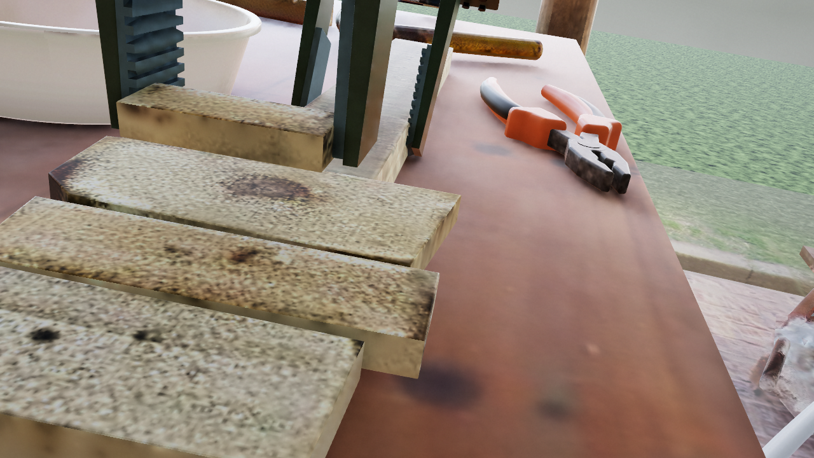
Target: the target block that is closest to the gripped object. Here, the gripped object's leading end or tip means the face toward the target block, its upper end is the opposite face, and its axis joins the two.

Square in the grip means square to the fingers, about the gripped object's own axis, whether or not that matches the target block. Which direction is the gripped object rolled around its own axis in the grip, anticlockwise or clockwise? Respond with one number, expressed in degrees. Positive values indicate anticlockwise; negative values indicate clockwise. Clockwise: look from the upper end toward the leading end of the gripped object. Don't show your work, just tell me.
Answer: -1
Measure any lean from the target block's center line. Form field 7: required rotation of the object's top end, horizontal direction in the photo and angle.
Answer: Right, 3°
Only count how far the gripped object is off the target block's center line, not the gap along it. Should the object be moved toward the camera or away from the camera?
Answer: away from the camera
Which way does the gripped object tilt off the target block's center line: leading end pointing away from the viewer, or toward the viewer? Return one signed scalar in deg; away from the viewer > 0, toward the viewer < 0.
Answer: +5
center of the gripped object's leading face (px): (235, 142)
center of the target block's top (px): (255, 191)
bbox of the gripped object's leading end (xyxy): [120, 115, 343, 173]
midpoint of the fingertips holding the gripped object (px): (250, 130)
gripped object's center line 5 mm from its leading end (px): (234, 123)
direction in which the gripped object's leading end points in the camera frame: [-0.10, 0.87, 0.49]
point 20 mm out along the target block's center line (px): (258, 116)
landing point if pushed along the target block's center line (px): (233, 199)
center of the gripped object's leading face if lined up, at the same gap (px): (257, 136)
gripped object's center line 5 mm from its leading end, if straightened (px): (235, 122)
